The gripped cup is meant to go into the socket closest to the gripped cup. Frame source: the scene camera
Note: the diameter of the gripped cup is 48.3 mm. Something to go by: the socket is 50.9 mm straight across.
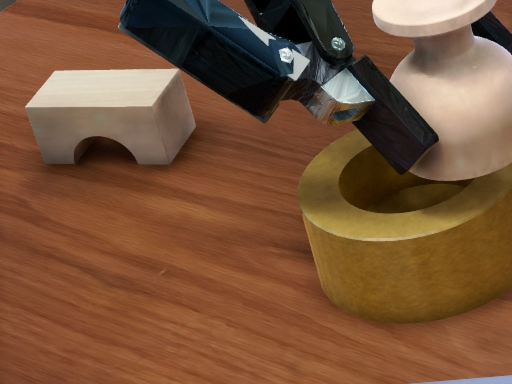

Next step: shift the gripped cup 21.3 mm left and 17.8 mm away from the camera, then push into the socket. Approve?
Yes. It's already straight, so go ahead.
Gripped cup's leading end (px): (466, 143)
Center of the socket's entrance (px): (409, 171)
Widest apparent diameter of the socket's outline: 145 px
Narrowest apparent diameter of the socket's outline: 77 px
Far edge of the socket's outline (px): (402, 134)
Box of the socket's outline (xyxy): [338, 131, 481, 213]
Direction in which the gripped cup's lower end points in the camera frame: [0.25, 0.82, 0.51]
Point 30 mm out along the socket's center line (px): (392, 99)
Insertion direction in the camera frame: [0.23, 0.82, 0.53]
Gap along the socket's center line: 17.1 mm
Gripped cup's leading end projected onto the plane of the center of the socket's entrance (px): (475, 185)
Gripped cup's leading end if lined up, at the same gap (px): (399, 130)
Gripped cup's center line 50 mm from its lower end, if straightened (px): (439, 15)
